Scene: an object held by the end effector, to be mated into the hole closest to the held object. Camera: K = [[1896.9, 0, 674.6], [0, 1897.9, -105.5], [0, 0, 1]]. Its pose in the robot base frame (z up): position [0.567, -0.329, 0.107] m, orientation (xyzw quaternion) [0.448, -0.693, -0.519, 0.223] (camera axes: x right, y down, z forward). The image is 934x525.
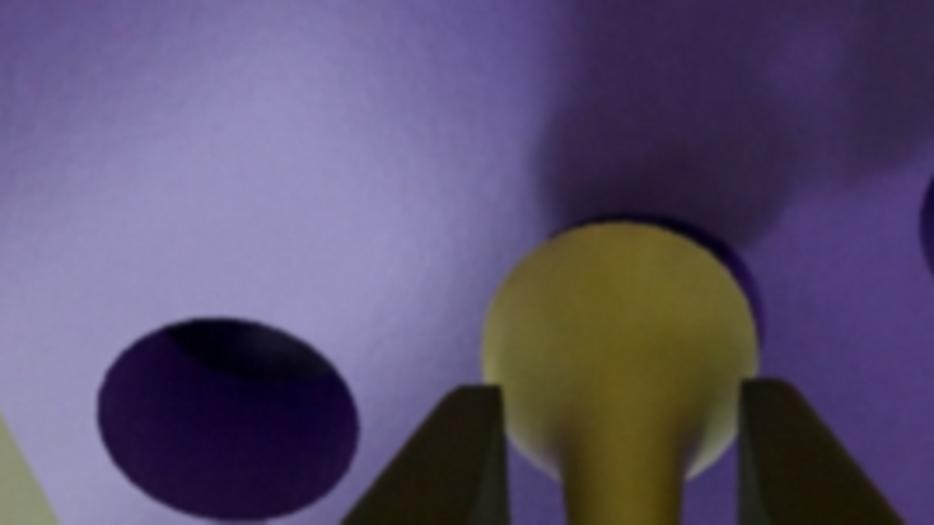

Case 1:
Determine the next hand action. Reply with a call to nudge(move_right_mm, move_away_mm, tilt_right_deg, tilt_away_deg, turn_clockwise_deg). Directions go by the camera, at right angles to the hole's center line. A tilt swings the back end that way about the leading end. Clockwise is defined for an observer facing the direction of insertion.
nudge(0.9, 5.6, 0, 3, 0)

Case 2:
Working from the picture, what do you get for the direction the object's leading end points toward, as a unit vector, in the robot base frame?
[-0.56, 0.48, -0.68]

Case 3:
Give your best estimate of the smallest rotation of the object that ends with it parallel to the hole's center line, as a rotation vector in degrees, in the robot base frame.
[-1, -2, -1]
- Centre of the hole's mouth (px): (633, 324)
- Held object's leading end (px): (619, 336)
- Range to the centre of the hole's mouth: 13.5 cm
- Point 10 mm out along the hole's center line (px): (634, 420)
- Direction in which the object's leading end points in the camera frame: [-0.02, -0.38, 0.93]
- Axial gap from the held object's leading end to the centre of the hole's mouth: 8.6 mm
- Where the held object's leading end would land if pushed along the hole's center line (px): (619, 257)
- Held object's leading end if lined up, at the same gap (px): (634, 406)
